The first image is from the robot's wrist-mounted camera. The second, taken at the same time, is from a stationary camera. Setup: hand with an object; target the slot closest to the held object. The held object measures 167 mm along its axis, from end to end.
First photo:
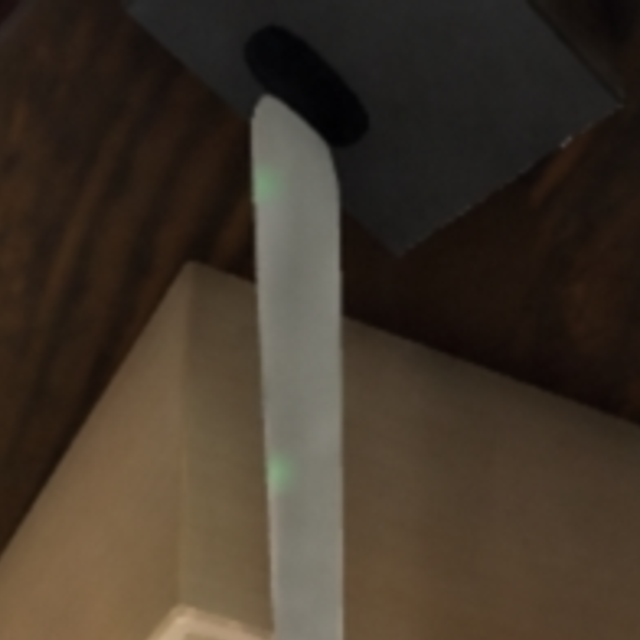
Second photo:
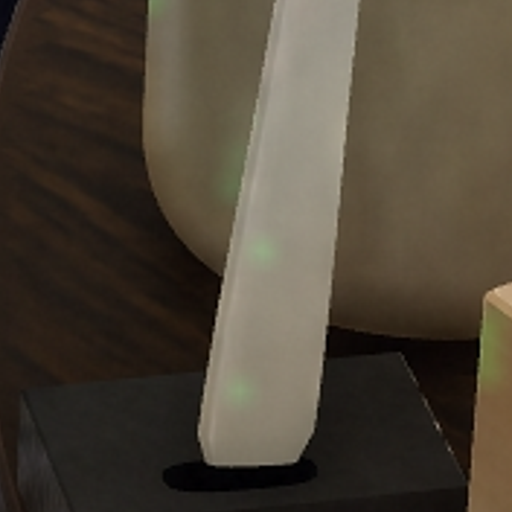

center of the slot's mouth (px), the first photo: [307, 88]
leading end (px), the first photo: [294, 126]
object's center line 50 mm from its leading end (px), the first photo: [303, 473]
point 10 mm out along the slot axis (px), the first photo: [307, 147]
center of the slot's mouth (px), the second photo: [240, 473]
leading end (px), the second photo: [252, 460]
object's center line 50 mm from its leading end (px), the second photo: [300, 117]
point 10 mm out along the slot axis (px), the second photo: [243, 406]
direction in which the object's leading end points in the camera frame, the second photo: [-0.10, 0.82, 0.57]
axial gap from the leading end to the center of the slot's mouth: 4 mm
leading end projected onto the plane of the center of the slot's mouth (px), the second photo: [250, 484]
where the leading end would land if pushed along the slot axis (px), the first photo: [294, 105]

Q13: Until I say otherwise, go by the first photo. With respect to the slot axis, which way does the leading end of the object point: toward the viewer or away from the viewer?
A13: toward

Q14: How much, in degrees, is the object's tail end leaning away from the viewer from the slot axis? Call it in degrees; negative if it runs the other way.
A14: +4.0

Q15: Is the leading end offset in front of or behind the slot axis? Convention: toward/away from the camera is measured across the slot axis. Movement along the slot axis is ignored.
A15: behind

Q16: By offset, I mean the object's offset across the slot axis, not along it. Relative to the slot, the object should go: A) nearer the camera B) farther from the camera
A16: A

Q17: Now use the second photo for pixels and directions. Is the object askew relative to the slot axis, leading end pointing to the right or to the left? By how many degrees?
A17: left, 4.0°

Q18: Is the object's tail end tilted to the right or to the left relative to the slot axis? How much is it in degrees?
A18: right, 4.0°

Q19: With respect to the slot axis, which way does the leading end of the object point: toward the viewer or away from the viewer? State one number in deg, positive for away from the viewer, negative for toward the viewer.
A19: +0.7
